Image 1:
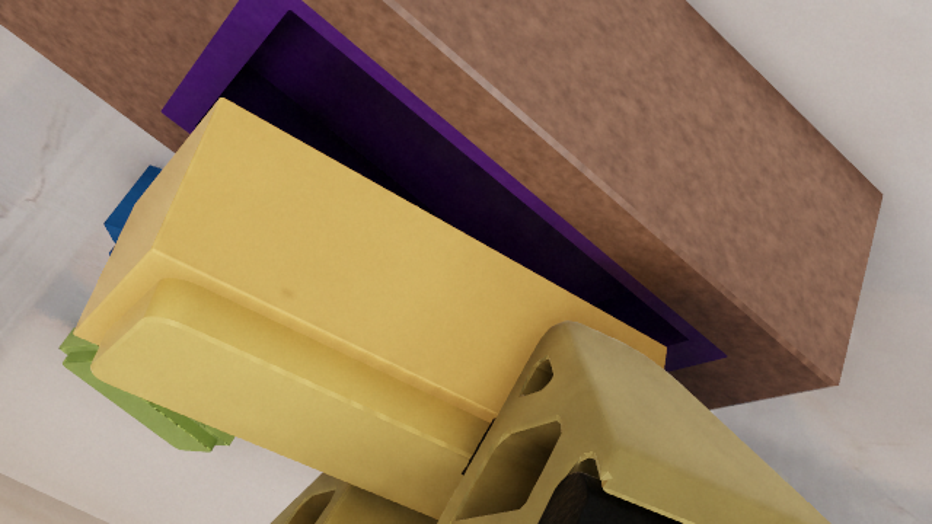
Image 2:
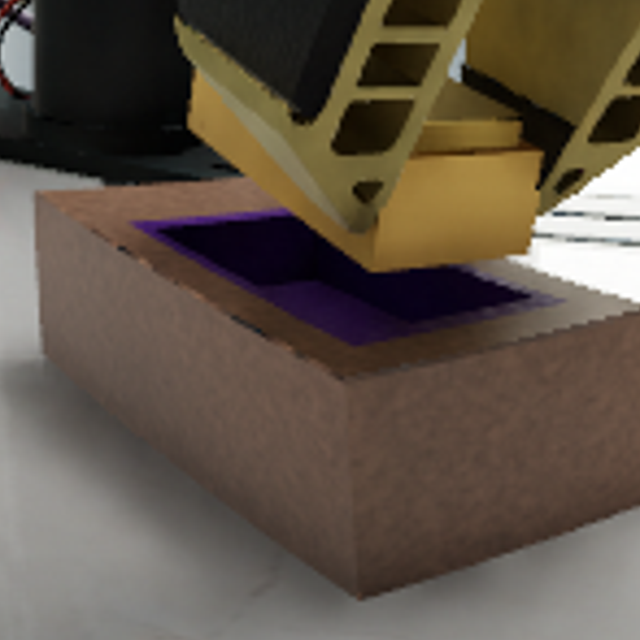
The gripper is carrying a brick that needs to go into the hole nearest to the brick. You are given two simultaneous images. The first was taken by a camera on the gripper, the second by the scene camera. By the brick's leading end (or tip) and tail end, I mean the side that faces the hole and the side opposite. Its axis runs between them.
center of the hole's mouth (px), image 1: (434, 230)
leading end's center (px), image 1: (402, 275)
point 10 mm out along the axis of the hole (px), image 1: (404, 285)
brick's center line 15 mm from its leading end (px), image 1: (370, 380)
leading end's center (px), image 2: (346, 191)
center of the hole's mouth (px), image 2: (329, 264)
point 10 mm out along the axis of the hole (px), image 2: (328, 209)
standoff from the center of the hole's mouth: 12 mm
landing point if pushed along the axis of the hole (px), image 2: (348, 257)
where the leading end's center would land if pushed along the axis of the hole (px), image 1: (440, 206)
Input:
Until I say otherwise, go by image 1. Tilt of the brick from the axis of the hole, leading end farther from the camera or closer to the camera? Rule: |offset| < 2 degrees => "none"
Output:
none
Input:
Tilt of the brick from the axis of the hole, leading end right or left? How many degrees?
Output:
11 degrees left
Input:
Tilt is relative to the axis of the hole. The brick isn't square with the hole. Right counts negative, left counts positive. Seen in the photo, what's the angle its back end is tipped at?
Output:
-11°
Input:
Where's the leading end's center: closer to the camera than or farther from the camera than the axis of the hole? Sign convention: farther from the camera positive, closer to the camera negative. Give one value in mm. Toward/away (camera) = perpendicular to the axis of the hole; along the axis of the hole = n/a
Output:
-6
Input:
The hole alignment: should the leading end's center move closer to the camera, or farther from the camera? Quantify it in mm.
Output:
6 mm farther
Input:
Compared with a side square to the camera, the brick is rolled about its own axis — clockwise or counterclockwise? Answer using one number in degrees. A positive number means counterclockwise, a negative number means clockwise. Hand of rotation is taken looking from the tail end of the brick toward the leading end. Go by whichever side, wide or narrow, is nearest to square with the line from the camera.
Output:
-23
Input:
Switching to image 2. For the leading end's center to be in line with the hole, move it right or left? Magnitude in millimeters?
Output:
3 mm left
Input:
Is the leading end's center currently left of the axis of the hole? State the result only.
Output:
no
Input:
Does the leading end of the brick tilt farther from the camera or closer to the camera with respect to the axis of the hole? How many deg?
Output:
7 degrees farther
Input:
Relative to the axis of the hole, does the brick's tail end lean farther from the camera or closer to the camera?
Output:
closer
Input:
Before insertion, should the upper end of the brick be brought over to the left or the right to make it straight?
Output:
left
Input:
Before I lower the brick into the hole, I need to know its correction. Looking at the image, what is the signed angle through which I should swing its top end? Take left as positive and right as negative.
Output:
8°
